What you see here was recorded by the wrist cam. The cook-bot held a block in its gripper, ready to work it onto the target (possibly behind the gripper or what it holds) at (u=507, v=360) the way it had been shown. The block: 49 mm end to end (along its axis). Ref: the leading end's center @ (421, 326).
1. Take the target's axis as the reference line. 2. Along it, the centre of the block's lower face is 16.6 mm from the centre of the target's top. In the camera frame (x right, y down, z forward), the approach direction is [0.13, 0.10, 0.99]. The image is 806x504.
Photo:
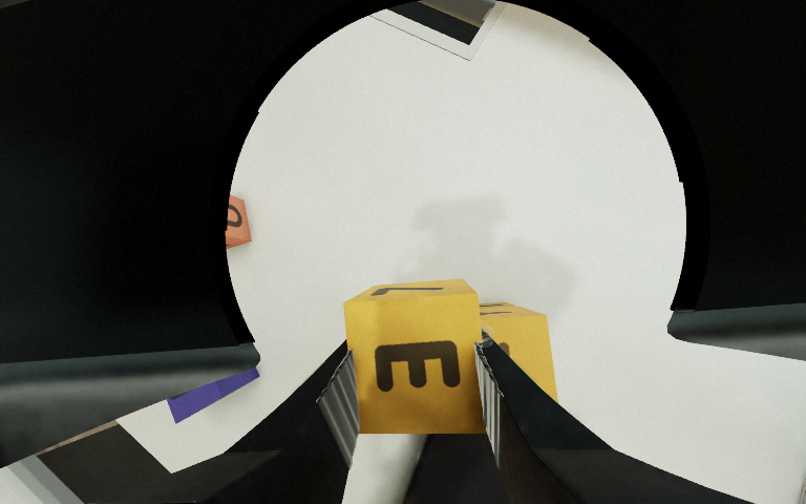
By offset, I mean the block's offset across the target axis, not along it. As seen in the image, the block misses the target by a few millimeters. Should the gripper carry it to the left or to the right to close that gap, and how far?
To the right, 48.5 mm

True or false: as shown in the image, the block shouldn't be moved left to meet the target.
True

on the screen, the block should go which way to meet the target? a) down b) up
a

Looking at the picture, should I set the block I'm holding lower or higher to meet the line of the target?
lower

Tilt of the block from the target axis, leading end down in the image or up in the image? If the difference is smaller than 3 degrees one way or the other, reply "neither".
up

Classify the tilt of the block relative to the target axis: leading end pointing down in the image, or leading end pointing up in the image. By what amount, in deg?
6 degrees up
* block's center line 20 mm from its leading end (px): (419, 338)
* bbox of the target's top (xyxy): [460, 314, 559, 406]
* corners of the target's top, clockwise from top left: (460, 319), (547, 314), (559, 405), (468, 406)
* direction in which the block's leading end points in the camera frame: [0.13, 0.00, 0.99]
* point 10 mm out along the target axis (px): (512, 366)
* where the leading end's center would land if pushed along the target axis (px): (423, 321)
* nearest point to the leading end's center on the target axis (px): (516, 371)
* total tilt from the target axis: 6 degrees
